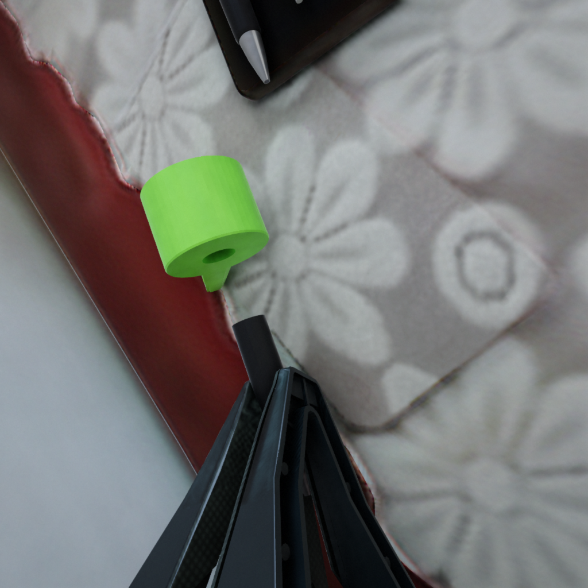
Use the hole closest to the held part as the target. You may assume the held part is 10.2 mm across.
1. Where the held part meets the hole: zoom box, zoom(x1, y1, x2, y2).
zoom(100, 130, 360, 390)
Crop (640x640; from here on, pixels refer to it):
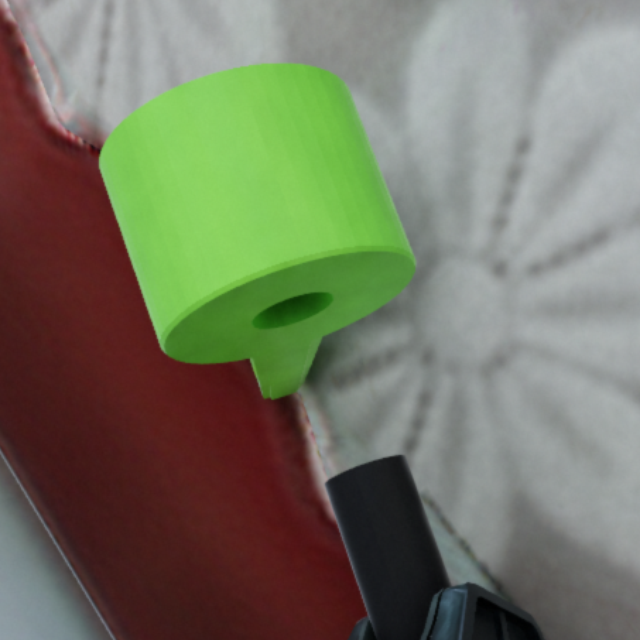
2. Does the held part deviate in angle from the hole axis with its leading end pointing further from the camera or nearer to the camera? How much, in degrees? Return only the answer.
1° further
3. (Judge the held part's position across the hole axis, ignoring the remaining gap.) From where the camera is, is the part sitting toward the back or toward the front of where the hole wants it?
front
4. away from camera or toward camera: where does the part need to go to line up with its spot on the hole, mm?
away from camera, 8.9 mm
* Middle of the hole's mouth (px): (293, 310)
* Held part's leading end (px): (365, 470)
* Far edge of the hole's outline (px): (297, 322)
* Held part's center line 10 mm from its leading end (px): (393, 550)
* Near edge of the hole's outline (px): (288, 298)
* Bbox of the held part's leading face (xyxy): [324, 454, 405, 486]
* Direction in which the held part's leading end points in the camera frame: [-0.34, -0.92, 0.18]
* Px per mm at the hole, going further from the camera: 2.3
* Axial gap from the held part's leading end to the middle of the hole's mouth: 24.2 mm
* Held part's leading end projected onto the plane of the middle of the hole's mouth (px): (297, 286)
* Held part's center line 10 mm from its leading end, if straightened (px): (394, 550)
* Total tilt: 2°
